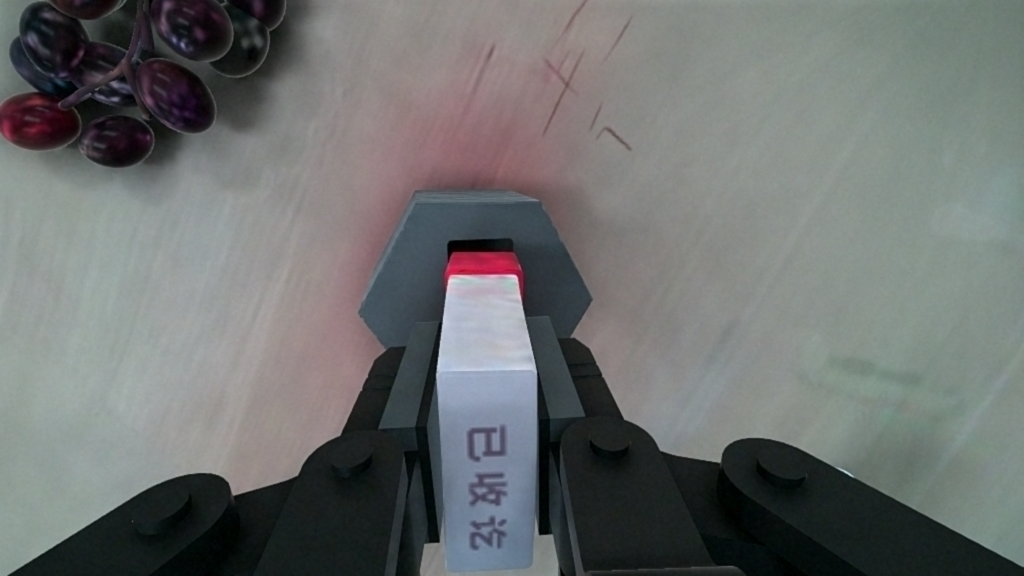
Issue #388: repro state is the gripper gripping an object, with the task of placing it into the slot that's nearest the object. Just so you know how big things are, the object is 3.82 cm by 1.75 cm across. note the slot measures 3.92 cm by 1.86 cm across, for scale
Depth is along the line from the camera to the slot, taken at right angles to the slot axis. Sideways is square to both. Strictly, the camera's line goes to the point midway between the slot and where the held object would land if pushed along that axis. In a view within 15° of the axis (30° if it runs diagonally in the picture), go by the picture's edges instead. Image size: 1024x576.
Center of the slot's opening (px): [481, 306]
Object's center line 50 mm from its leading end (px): [486, 417]
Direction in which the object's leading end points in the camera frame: [-0.07, -0.27, 0.96]
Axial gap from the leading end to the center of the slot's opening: 5 mm
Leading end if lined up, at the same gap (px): [484, 312]
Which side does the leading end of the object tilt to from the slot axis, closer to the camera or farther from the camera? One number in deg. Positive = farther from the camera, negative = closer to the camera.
3
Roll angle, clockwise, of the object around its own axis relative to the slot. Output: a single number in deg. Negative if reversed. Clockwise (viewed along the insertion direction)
1
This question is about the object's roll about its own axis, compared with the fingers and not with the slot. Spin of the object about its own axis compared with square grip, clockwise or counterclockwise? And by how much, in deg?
Clockwise, 2°
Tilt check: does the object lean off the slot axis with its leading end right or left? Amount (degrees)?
Right, 7°
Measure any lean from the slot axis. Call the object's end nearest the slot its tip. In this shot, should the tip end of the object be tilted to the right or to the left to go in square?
It should be tilted to the left.
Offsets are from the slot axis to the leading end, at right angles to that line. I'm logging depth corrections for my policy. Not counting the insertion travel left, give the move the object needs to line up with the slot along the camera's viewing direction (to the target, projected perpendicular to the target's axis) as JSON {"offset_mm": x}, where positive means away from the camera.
{"offset_mm": -2}
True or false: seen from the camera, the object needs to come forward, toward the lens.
True
